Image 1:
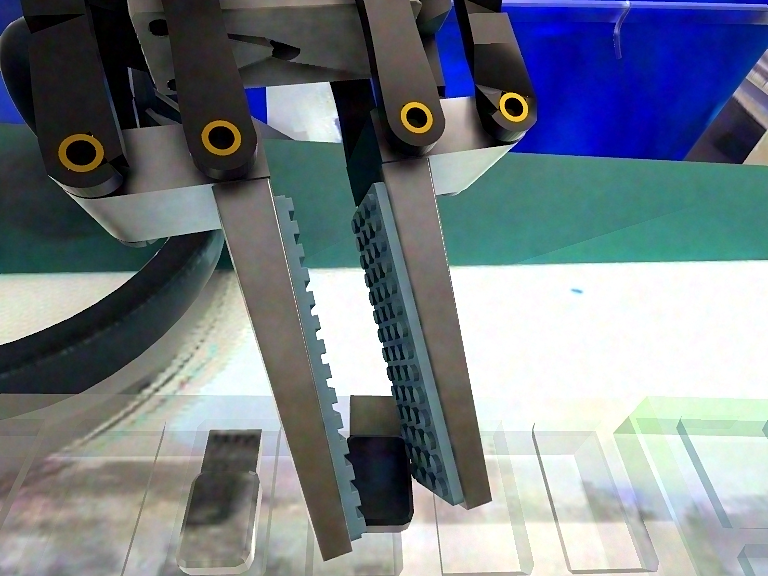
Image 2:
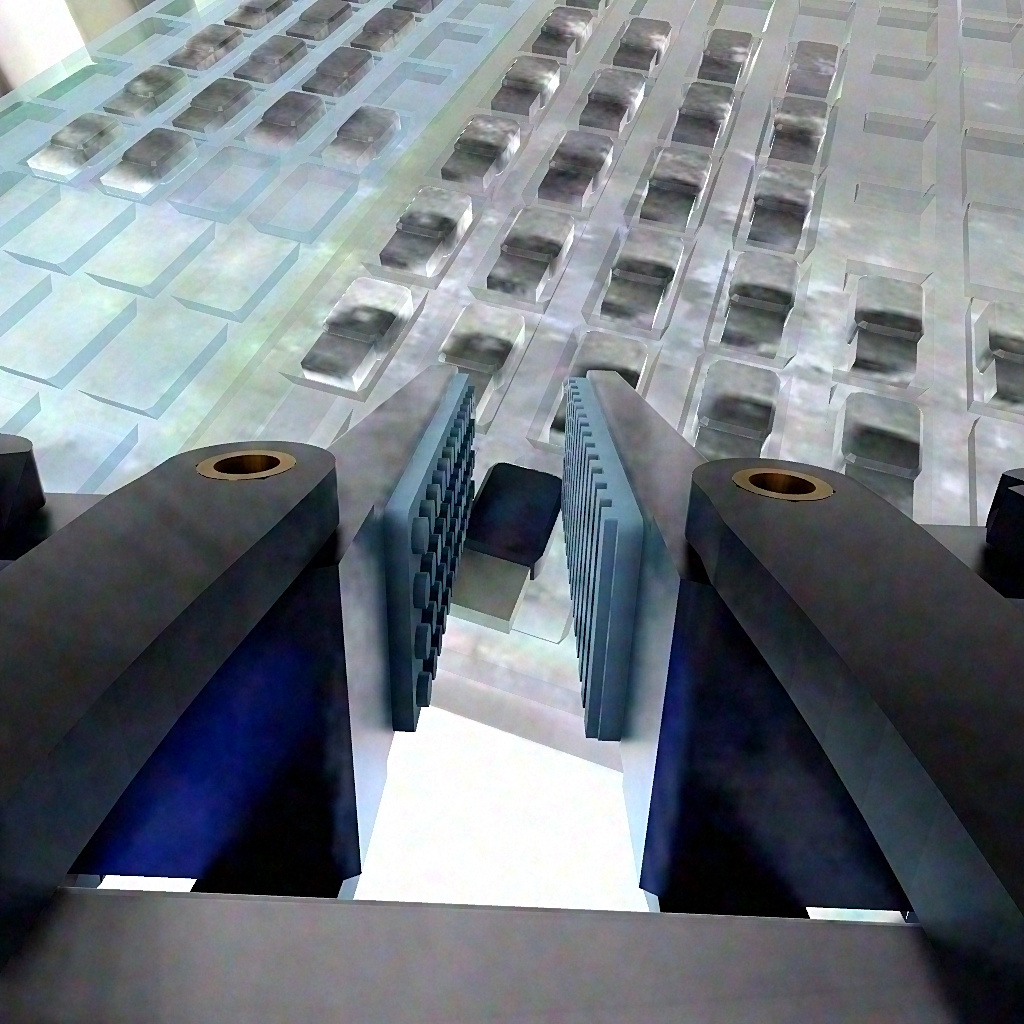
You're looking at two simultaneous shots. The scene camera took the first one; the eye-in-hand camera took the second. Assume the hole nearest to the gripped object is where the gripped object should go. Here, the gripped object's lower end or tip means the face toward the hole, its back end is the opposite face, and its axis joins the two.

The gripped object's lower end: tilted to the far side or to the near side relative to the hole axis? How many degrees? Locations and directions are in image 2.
2° to the near side
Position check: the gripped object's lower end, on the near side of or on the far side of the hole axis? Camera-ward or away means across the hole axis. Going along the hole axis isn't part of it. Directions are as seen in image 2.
Near side
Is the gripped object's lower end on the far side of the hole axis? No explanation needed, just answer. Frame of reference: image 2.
No
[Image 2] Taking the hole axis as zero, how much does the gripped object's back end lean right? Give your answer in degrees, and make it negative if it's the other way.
0
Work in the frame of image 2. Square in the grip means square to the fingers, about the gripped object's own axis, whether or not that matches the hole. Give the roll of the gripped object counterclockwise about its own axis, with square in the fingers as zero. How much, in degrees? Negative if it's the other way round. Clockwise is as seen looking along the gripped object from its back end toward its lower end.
-17
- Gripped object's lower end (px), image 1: (374, 465)
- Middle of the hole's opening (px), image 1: (354, 491)
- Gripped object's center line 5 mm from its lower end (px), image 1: (376, 456)
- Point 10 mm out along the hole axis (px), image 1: (356, 472)
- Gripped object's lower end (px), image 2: (504, 554)
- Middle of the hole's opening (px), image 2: (539, 540)
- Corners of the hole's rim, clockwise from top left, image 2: (518, 452), (618, 479), (564, 645), (450, 608)
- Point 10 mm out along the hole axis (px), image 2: (541, 507)
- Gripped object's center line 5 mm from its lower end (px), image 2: (504, 537)
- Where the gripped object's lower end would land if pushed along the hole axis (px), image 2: (504, 557)
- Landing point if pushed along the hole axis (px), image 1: (374, 467)
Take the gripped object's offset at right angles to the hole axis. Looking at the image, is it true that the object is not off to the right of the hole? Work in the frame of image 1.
No
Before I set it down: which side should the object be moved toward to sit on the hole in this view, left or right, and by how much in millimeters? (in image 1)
Left, 3.7 millimeters
